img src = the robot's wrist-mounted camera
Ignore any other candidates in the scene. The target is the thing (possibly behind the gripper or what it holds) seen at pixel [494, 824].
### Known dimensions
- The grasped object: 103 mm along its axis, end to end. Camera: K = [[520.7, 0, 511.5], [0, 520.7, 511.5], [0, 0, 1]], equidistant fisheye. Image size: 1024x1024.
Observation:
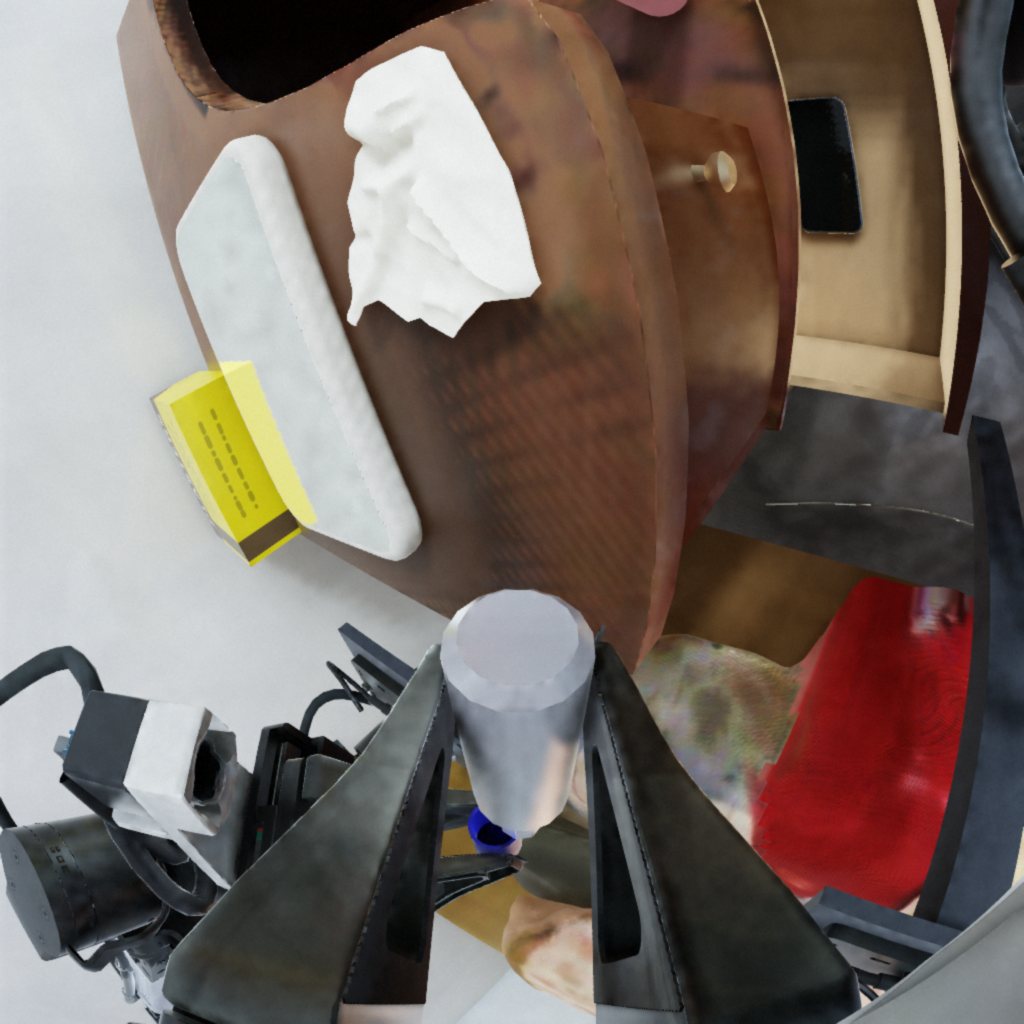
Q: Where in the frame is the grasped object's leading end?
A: (520, 820)

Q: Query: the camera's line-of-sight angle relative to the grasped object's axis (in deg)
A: 17 degrees

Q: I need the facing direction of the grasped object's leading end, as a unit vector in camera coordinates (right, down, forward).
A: [0.02, 0.77, 0.63]

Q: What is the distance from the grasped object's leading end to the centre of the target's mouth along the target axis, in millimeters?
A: 5 mm

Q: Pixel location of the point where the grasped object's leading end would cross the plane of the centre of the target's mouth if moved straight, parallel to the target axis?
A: (521, 825)

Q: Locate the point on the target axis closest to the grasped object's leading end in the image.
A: (493, 820)

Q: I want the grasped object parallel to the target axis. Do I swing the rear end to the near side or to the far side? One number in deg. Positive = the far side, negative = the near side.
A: 0

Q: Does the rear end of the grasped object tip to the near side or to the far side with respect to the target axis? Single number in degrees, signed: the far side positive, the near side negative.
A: 0

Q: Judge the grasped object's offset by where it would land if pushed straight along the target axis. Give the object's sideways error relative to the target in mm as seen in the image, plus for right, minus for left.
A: +9 mm

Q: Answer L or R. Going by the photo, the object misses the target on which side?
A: R

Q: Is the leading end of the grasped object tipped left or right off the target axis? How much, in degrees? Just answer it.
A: 0 degrees

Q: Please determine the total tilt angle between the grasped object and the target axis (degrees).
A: 0 degrees
